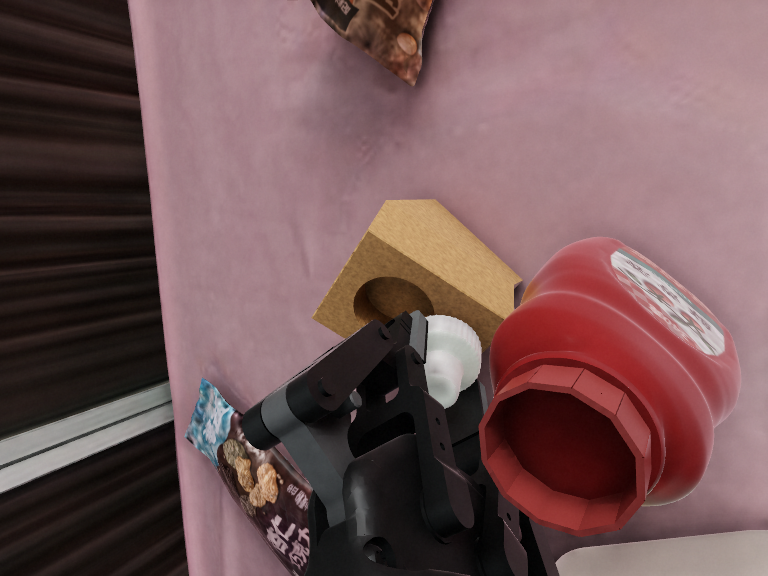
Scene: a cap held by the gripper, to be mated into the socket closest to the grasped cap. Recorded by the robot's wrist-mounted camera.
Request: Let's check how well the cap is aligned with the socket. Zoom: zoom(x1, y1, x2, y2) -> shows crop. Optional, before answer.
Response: zoom(310, 160, 640, 490)
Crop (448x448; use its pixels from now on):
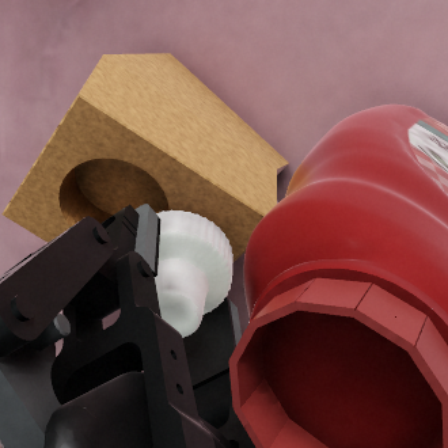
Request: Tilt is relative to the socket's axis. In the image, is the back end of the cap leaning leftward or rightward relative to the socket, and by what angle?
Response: Rightward, 3°
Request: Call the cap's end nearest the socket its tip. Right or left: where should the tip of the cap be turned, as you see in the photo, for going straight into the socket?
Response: right
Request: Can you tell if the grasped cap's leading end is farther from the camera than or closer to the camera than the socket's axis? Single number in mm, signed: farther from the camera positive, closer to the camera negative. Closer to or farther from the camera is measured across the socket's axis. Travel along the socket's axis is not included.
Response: 10.9
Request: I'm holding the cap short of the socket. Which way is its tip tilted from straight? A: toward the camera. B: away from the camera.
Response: B
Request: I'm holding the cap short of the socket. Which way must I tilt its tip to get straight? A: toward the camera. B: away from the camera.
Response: A
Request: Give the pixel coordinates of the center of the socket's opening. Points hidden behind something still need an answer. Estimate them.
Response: [112, 206]
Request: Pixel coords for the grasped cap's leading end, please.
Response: [177, 254]
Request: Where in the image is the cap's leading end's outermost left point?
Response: [125, 240]
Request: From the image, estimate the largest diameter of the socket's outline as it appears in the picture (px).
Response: 113 px
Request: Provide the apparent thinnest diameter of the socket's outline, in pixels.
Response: 89 px
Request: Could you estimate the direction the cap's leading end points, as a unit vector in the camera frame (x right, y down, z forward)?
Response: [0.18, -0.49, 0.85]
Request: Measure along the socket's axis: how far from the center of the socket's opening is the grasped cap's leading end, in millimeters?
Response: 2.2 mm
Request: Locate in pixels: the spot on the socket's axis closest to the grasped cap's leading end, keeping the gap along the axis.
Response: [111, 210]
